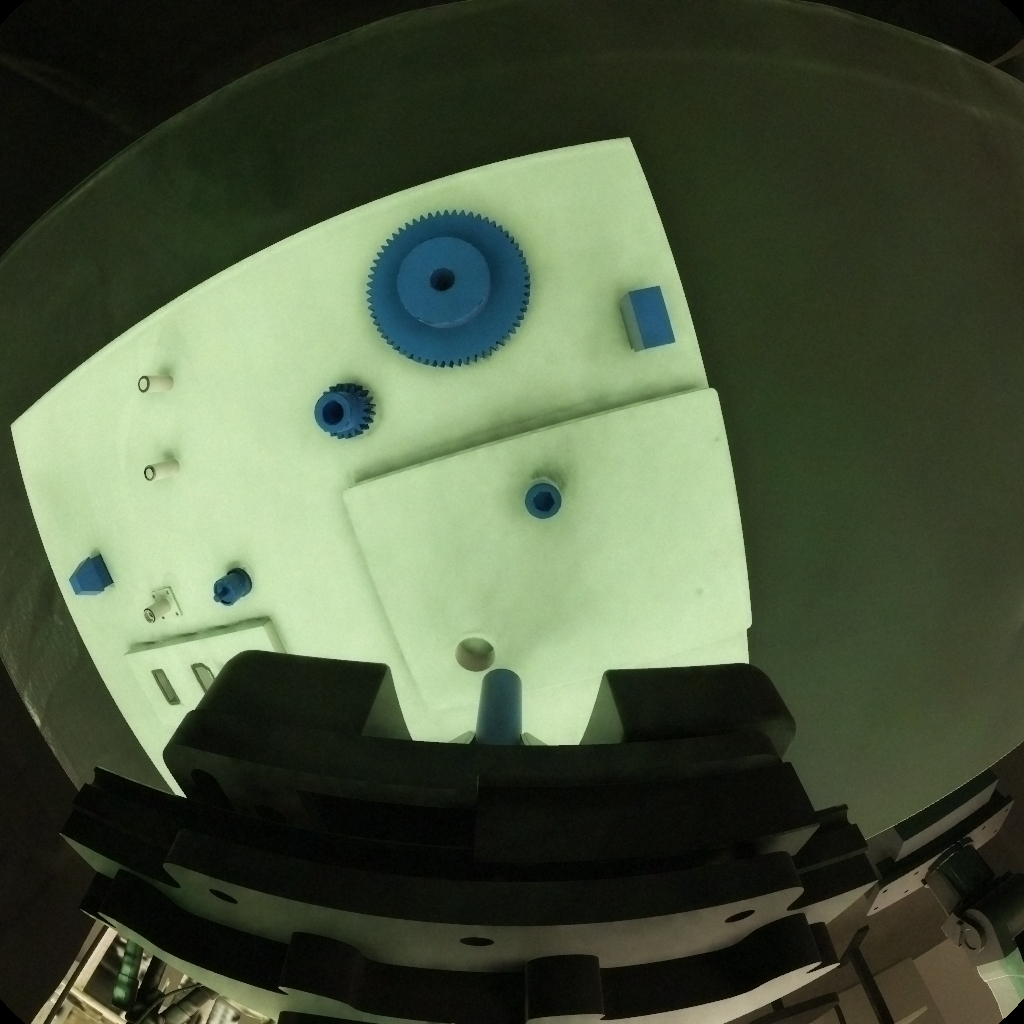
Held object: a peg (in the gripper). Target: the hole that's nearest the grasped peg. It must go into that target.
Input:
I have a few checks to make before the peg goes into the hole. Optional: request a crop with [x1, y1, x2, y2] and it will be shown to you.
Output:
[420, 620, 570, 770]
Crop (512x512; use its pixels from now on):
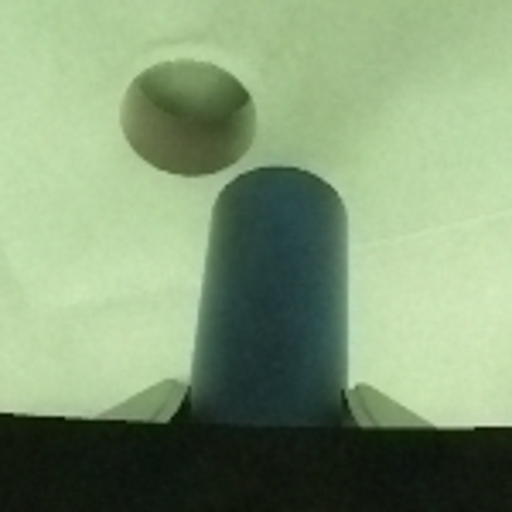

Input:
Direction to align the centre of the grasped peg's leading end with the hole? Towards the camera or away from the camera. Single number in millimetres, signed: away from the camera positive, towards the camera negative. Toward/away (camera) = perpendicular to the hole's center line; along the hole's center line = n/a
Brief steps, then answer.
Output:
Leading end at (279, 221), hole at (187, 119)
Gap along the axis ≈ 15.1 mm
Pushed straight in, it lands at (283, 153)
Its miss has a component of 22.6 px away from the camera
Scale that way ≈ 6.82 px/mm
Offset = 22.6 / 6.82 = 3.3 mm
Final answer: -3.3

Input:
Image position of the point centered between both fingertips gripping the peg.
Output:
(257, 416)

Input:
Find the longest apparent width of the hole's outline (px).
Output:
137 px

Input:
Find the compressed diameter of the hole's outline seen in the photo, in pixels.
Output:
114 px

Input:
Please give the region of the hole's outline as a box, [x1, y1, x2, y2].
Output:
[120, 59, 256, 175]

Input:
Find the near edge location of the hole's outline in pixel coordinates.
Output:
(193, 60)

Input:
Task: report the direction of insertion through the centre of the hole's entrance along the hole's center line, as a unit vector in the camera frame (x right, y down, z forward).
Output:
[0.02, -0.24, 0.97]

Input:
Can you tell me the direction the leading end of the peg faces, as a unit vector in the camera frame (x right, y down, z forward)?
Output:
[0.02, -0.22, 0.97]

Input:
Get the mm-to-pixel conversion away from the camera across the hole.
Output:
6.9

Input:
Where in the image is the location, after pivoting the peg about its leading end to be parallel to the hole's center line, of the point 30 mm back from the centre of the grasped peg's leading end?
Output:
(268, 384)
